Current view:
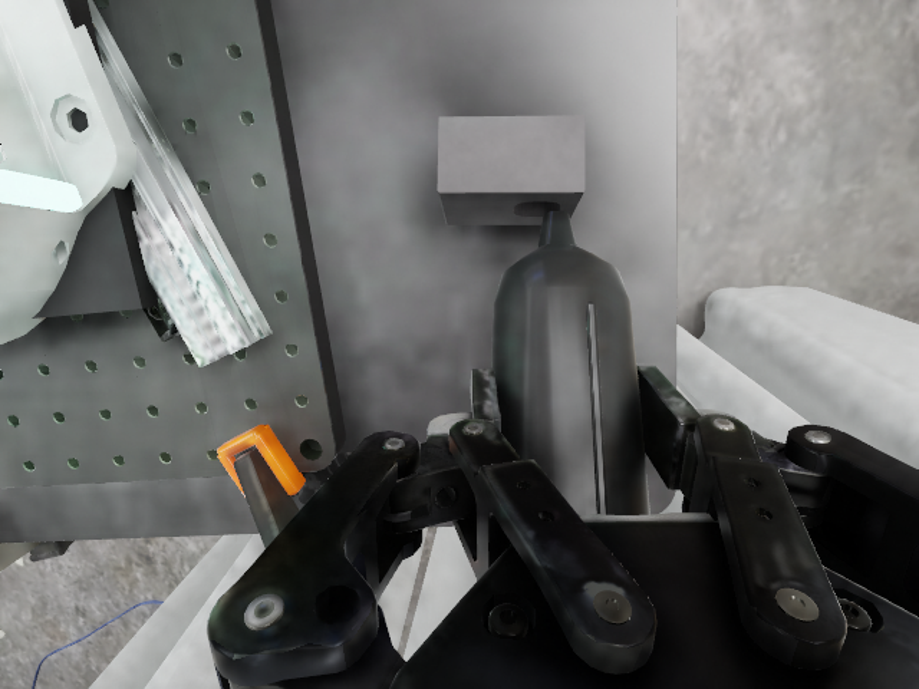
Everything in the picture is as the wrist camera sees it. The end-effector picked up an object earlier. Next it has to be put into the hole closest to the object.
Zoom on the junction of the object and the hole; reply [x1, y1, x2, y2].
[410, 170, 620, 380]
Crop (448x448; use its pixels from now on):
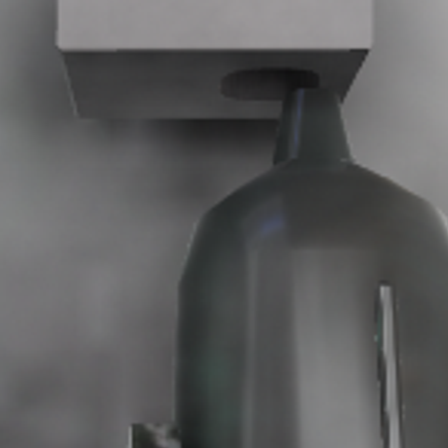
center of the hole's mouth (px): (270, 85)
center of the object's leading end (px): (309, 102)
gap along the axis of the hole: 4.0 mm
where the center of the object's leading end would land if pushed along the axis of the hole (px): (309, 80)
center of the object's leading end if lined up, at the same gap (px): (269, 107)
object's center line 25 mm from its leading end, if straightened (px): (309, 247)

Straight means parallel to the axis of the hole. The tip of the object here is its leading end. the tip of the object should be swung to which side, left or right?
right

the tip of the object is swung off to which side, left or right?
left

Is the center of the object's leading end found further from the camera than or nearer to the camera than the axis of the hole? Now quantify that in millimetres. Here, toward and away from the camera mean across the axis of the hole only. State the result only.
2.0 mm nearer

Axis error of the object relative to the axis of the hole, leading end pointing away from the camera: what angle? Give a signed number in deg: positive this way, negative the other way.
13

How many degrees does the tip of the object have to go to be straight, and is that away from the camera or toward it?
13°, toward the camera
